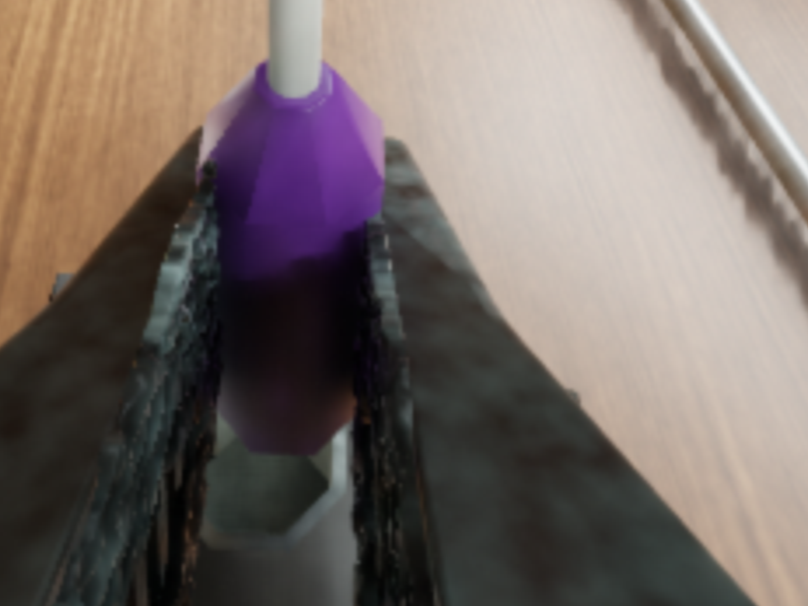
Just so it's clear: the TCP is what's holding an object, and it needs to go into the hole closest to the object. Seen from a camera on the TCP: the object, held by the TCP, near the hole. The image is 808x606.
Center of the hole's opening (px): [258, 447]
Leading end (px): [287, 387]
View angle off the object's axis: 27°
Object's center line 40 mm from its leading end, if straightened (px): [294, 139]
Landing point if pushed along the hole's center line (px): [286, 429]
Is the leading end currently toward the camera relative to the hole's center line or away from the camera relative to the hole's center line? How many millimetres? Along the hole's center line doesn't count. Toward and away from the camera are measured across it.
Away, 1.8 mm
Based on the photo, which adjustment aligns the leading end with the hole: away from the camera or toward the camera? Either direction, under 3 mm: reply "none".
none
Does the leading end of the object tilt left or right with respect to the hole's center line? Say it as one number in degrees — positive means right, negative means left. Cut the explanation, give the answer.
0
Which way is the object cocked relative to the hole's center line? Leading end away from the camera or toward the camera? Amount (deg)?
Toward, 1°
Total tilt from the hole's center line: 1°
